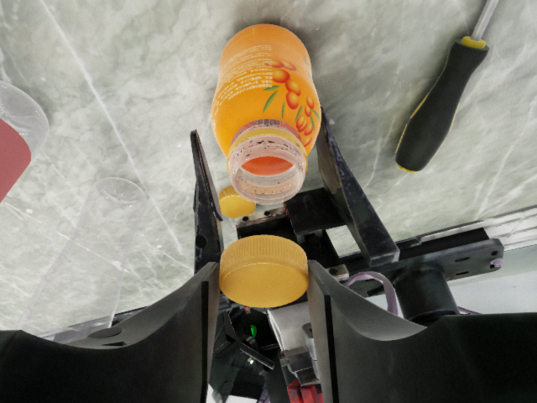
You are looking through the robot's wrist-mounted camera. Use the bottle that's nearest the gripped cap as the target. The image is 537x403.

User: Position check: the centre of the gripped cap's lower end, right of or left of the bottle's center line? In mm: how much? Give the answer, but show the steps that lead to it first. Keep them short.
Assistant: Leading end at (263, 262), bottle at (267, 181)
Gap along the axis ≈ 30.7 mm
Pushed straight on, it lands at (263, 212)
Its miss has a component of 4.8 px left
Scale that way ≈ 1.97 px/mm
Offset = 4.8 / 1.97 = 2.4 mm
Answer: 2.4 mm left

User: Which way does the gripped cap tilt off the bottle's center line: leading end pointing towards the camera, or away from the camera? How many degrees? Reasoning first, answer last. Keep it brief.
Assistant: If it were straight, the gripped cap would be seen about 60° from end-on
It's seen about 55° from end-on
Its rear end leans 60 - 55 = 5° towards the camera, so its leading end points away from the camera
Answer: 5° away

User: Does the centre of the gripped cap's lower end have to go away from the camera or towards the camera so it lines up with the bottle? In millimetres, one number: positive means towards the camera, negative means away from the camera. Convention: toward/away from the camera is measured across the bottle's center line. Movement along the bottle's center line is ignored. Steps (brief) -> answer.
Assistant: Leading end at (263, 262), bottle at (267, 181)
Gap along the axis ≈ 30.7 mm
Pushed straight on, it lands at (263, 212)
Its miss has a component of 30.2 px away from the camera
Scale that way ≈ 1.32 px/mm
Offset = 30.2 / 1.32 = 22.9 mm
Answer: 22.9

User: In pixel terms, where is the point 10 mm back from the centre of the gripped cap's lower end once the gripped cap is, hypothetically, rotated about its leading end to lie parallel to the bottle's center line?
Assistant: (264, 282)

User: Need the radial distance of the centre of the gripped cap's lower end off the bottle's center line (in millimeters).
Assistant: 23.0
